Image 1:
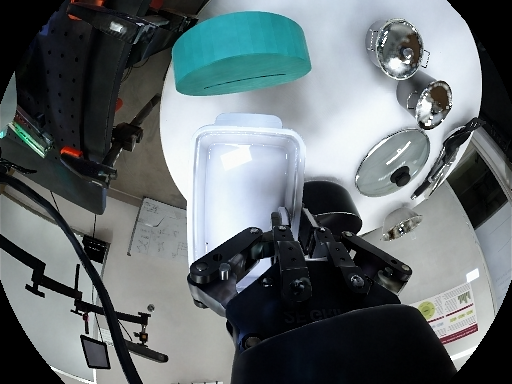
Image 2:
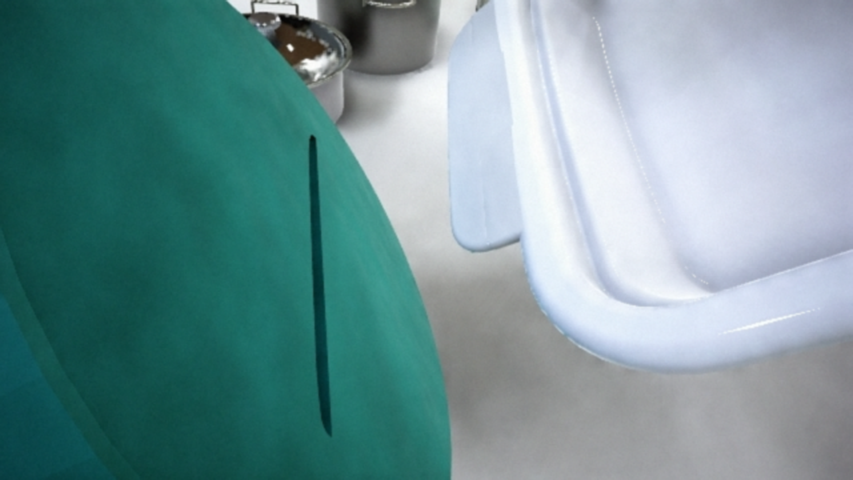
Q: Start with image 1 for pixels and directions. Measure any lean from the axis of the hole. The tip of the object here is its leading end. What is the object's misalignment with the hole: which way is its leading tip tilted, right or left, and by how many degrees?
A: Right, 13 degrees
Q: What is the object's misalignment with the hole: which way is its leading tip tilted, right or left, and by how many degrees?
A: Right, 13 degrees
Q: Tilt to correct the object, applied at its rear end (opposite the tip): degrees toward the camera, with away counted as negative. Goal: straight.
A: -14°
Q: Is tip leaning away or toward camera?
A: away
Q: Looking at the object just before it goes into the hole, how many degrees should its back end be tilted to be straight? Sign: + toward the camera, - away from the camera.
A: -14°
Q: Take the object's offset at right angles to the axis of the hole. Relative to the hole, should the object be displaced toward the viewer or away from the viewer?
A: Away from the viewer
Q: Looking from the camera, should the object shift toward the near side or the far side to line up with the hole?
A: Far side
